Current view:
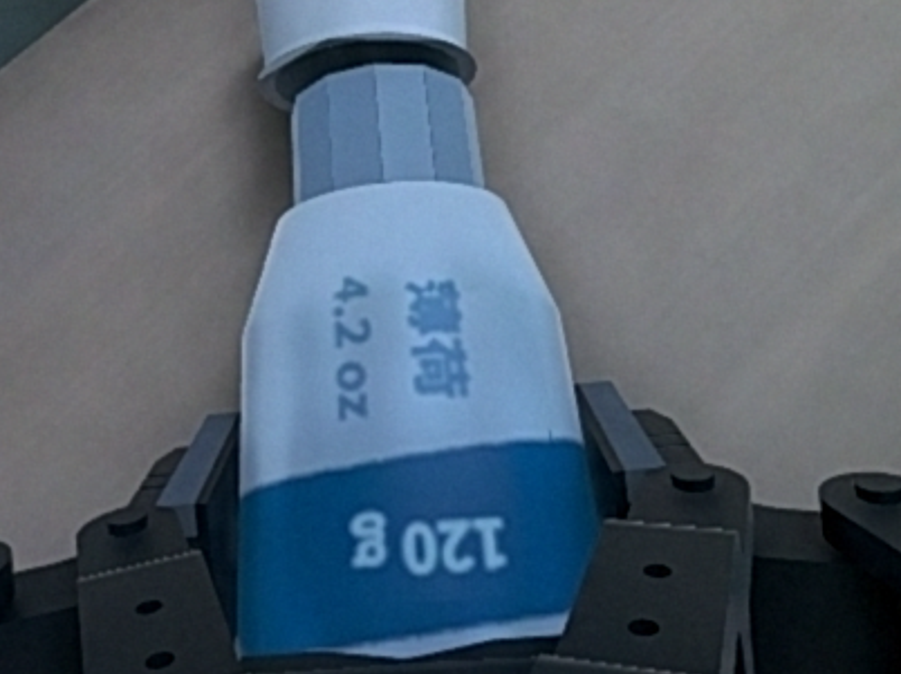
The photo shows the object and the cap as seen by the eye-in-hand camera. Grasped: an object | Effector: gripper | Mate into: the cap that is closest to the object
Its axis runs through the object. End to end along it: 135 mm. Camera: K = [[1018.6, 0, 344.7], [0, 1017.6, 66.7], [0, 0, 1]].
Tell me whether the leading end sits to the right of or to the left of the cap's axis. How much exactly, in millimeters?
right, 2.2 mm
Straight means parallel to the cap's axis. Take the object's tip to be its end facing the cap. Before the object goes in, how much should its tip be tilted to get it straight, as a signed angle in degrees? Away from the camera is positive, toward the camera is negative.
-6°
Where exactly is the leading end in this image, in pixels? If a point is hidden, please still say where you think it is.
(381, 107)
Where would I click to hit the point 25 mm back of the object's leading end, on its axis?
(392, 239)
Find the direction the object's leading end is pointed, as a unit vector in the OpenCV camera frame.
[-0.06, -0.86, 0.50]
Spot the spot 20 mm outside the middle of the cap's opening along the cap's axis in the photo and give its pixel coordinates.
(375, 185)
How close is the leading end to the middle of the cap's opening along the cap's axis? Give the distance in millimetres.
5.6 mm
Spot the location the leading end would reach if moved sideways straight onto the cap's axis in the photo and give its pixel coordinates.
(369, 108)
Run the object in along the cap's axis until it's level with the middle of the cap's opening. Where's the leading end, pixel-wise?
(379, 79)
